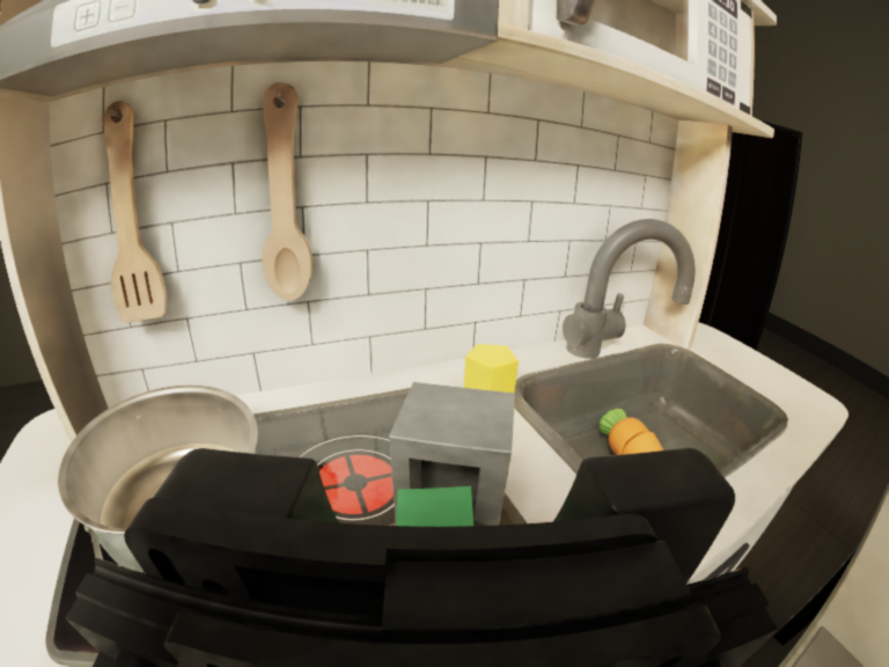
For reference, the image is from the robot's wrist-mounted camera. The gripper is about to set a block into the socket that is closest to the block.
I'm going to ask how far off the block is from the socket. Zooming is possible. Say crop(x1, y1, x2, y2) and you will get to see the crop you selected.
crop(390, 430, 540, 580)
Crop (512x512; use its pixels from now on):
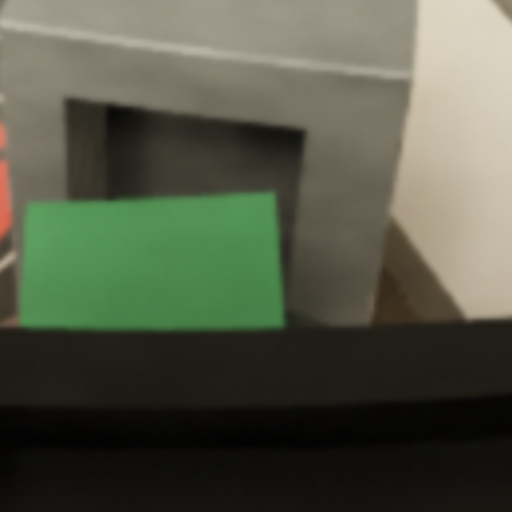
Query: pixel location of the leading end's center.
(165, 283)
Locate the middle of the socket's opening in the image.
(179, 231)
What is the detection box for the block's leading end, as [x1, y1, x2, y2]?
[26, 191, 281, 355]
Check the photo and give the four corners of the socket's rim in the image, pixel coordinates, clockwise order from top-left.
(64, 96), (306, 129), (280, 345), (71, 315)
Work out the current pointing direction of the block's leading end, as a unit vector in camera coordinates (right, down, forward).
[-0.02, -0.60, 0.80]
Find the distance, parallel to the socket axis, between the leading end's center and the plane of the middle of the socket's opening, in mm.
8.8 mm
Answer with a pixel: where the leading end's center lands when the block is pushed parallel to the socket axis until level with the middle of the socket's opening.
(178, 230)
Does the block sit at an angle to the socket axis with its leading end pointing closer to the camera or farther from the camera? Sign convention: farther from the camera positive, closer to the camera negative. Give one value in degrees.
-11
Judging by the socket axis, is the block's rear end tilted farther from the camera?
Yes
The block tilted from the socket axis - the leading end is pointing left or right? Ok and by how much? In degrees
12° left
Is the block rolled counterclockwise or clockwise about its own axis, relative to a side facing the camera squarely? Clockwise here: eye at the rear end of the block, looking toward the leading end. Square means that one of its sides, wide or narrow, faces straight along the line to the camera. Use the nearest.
Counterclockwise
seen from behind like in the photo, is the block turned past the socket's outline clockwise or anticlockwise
anticlockwise
